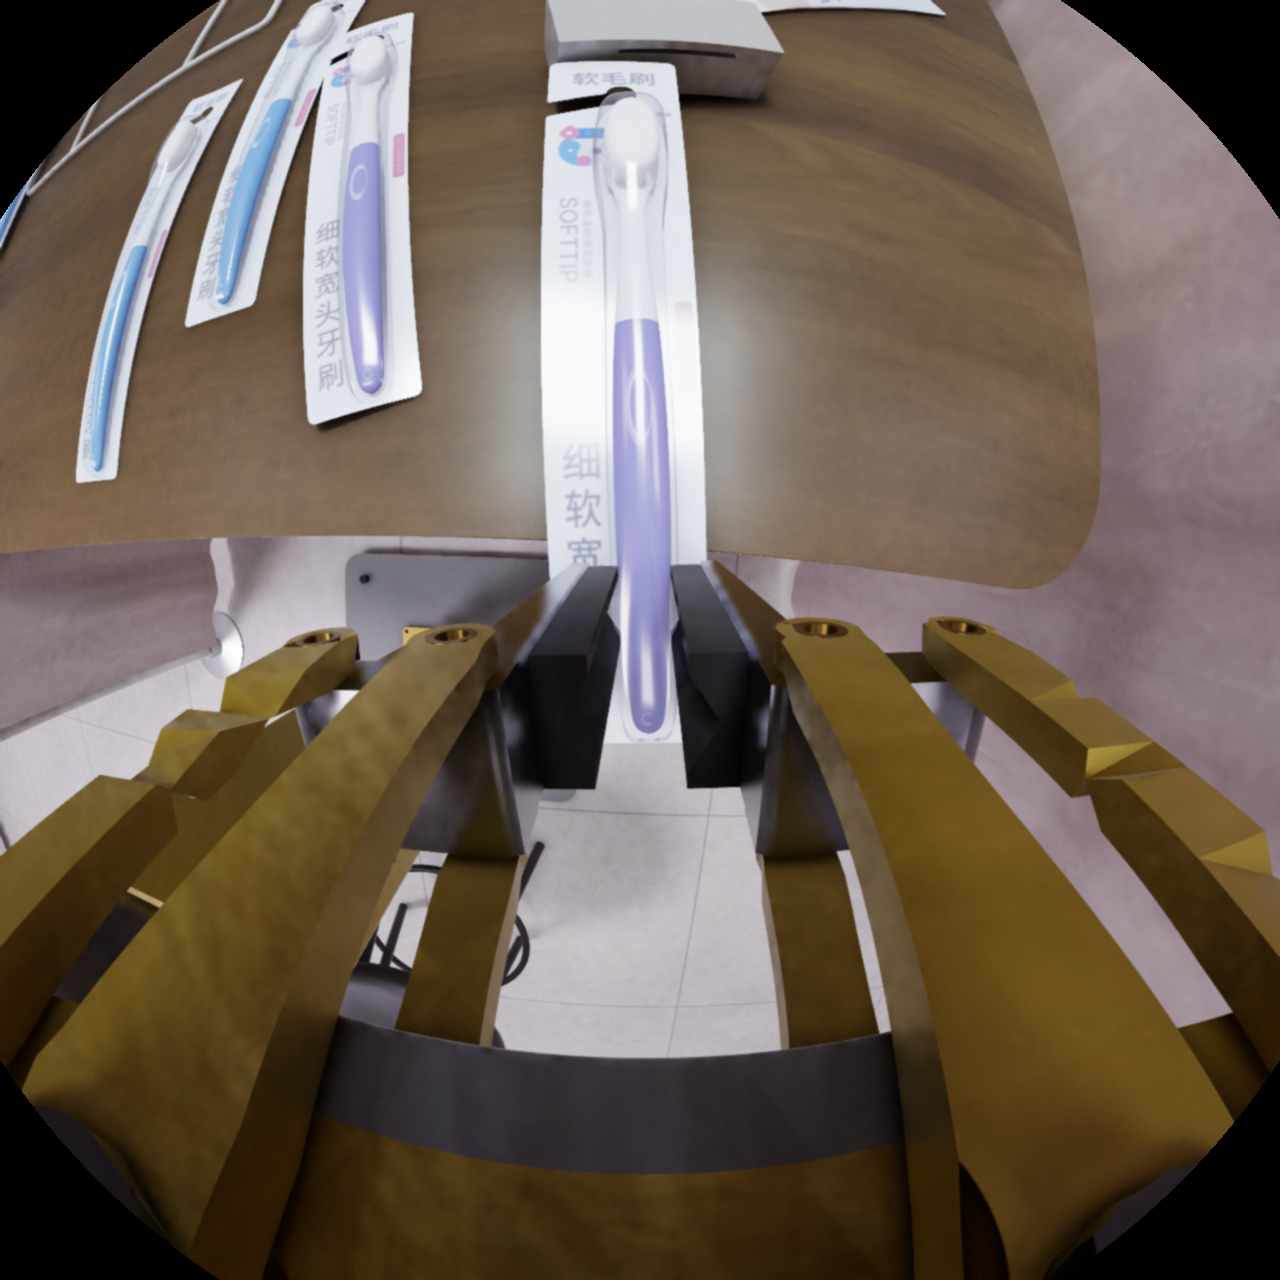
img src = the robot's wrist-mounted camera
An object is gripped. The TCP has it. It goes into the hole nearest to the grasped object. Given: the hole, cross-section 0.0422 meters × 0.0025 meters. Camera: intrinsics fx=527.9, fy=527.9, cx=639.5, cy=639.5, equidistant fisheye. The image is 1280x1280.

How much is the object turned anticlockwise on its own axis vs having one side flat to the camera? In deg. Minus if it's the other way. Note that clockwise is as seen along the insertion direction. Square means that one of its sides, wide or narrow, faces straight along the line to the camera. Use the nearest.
-3
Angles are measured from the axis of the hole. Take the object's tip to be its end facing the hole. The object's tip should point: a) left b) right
a
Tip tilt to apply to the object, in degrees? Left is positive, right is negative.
+9°
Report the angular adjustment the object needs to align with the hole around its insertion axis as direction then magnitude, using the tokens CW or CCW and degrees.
CW 5
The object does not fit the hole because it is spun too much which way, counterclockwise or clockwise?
counterclockwise
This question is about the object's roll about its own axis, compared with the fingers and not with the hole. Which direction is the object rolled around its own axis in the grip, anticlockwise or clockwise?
Clockwise
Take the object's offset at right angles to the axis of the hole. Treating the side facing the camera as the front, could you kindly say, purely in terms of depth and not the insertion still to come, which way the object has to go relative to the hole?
Toward the back
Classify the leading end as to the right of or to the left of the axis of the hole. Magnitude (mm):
22.6 mm left
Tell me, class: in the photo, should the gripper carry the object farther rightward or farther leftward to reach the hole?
It should carry it farther rightward.
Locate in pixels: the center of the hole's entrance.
(679,51)
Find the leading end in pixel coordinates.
(612,61)
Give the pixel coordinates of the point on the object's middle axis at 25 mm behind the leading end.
(613,105)
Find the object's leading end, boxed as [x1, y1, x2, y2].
[551, 60, 673, 64]
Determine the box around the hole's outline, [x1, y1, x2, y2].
[618, 48, 738, 58]
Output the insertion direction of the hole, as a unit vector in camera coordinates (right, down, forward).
[-0.19, -0.96, -0.20]
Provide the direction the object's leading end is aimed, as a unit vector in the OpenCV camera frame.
[-0.04, -0.97, -0.23]
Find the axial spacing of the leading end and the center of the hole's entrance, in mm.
3.7
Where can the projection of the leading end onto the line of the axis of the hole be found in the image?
(682,57)
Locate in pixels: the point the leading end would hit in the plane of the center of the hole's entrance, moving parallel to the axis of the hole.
(610,56)
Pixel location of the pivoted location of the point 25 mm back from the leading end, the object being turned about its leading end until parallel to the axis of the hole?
(625,103)
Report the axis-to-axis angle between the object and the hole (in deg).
9
